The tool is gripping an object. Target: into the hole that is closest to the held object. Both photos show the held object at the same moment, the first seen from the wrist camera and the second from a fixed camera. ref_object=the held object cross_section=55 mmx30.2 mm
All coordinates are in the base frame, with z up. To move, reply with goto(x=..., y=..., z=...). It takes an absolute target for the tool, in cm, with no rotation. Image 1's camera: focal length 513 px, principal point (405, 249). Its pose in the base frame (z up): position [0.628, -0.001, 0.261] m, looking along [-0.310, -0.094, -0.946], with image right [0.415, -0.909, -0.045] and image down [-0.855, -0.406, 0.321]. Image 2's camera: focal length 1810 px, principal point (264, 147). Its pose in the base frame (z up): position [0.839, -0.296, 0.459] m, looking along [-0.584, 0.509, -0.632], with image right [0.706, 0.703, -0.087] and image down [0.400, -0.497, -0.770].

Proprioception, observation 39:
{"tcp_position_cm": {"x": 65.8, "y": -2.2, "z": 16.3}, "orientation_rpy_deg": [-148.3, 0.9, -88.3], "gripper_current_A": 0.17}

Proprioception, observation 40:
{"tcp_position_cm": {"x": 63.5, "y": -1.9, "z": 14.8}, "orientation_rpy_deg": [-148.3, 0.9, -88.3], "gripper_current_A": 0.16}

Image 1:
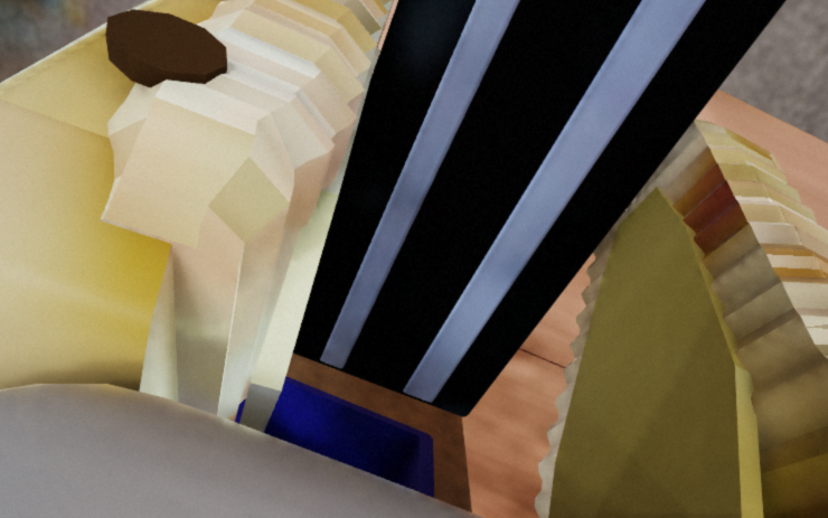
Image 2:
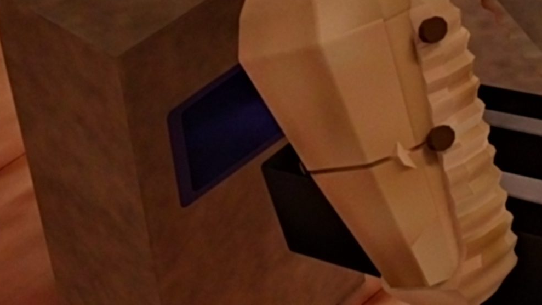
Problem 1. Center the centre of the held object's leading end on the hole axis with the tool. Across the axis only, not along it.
goto(x=63.5, y=-1.9, z=15.0)

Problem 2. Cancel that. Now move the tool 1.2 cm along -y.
goto(x=63.5, y=-3.1, z=14.8)
